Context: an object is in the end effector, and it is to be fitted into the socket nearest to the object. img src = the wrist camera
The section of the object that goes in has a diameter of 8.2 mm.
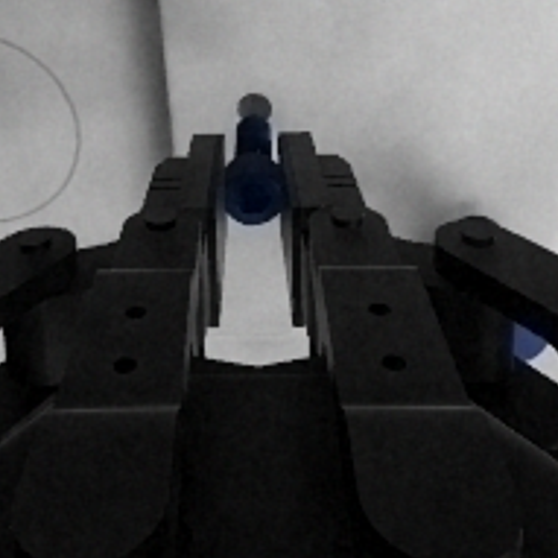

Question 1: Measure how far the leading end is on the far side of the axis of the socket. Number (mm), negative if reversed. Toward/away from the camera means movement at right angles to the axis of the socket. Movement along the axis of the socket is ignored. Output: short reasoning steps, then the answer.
Leading end at [253, 129], socket at [254, 109]
Gap along the axis ≈ 19.2 mm
Pushed straight in, it lands at [254, 94]
Its miss has a component of 14.9 px toward the camera
Scale that way ≈ 3.44 px/mm
Offset = 14.9 / 3.44 = 4.3 mm
Final answer: -4.3
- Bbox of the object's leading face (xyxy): [236, 114, 271, 144]
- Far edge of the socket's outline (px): [253, 124]
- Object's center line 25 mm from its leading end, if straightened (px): [252, 188]
